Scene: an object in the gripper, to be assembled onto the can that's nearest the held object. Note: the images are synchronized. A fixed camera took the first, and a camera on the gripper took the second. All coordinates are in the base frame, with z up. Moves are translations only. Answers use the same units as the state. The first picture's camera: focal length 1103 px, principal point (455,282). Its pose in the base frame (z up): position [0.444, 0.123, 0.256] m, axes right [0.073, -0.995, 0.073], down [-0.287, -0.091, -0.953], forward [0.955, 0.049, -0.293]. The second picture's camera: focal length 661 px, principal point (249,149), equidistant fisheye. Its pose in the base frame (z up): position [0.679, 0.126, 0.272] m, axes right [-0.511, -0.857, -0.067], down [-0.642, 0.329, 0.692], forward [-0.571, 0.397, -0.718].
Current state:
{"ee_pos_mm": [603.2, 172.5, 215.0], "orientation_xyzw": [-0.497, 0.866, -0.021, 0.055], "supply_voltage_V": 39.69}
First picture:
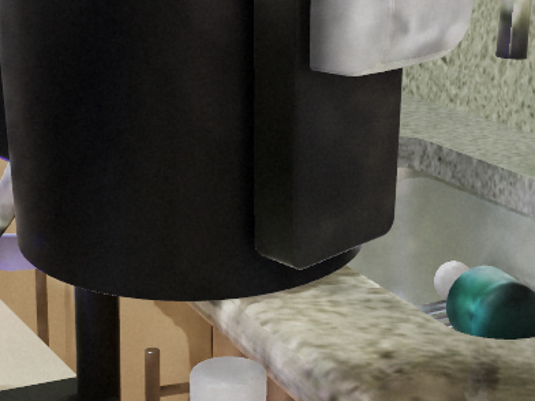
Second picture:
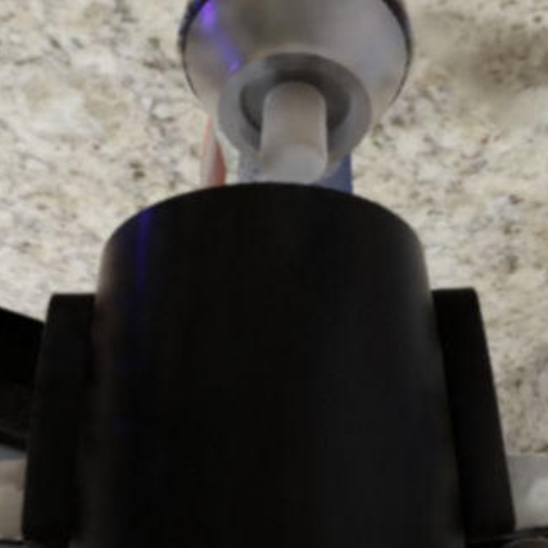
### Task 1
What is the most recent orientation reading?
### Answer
[-0.497, 0.866, -0.021, 0.055]
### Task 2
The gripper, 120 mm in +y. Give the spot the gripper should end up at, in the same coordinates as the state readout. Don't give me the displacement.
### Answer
[603.2, 292.5, 215.0]
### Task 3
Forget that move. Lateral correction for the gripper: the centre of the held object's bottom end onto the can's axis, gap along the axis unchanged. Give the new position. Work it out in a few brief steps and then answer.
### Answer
Now at [603.2, 172.5, 215.0]
Move by [0.5, -5.1, 0.0]
x: 603.2 + 0.5 = 603.7
y: 172.5 - 5.1 = 167.4
z: 215.0 + 0.0 = 215.0
=> [603.7, 167.4, 215.0]
